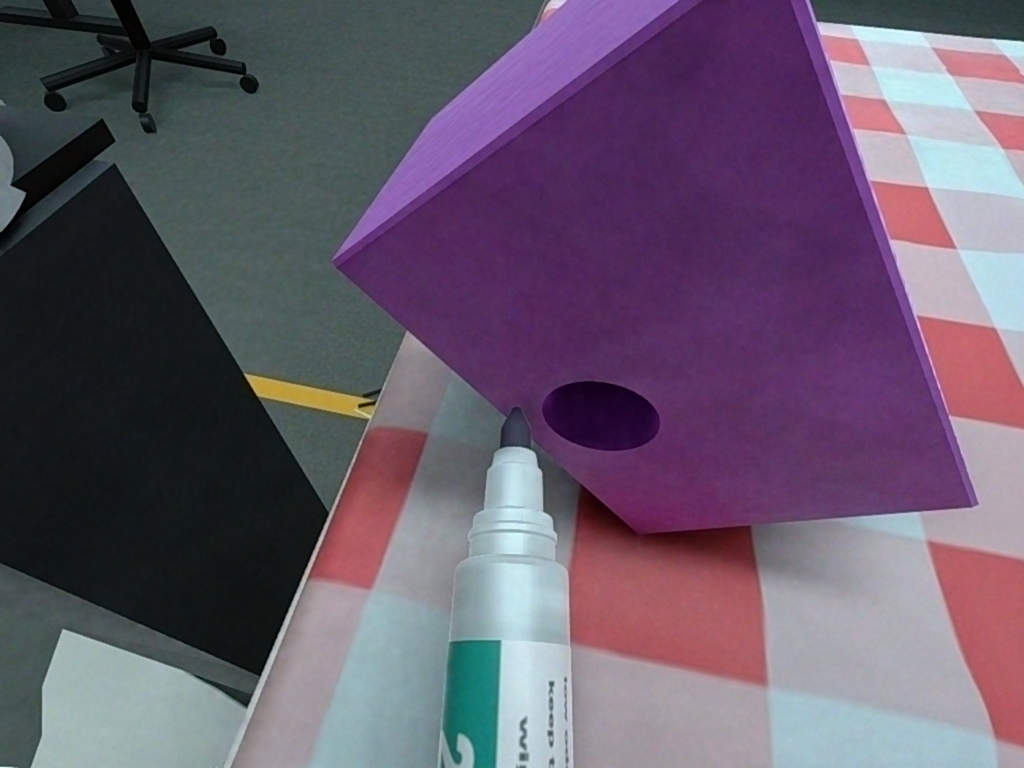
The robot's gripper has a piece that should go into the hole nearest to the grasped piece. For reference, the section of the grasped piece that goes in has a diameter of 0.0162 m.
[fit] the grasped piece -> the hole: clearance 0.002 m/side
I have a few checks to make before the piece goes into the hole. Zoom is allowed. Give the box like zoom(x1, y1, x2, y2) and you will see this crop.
zoom(250, 198, 820, 768)
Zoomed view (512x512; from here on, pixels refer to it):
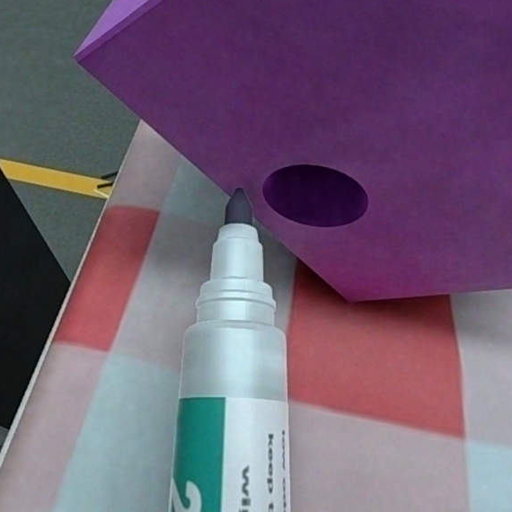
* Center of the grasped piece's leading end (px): (239, 188)
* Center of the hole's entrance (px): (313, 198)
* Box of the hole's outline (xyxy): [262, 164, 368, 227]
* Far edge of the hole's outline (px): (304, 224)
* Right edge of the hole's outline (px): (366, 210)
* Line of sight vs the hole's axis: 55 degrees
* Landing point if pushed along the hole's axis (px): (242, 176)

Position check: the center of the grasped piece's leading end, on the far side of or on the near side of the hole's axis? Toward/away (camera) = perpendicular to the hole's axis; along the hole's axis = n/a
Near side

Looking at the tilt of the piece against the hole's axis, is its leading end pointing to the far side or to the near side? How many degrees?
6 degrees to the near side

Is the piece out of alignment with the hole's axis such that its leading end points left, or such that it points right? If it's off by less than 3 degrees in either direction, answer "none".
Left

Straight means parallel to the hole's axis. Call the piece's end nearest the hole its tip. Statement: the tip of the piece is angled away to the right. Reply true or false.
false

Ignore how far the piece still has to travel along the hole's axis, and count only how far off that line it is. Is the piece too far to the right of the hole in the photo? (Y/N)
N

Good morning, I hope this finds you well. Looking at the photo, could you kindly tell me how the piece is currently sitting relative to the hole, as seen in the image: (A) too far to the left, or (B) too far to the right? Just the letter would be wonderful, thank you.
A
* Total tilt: 14 degrees
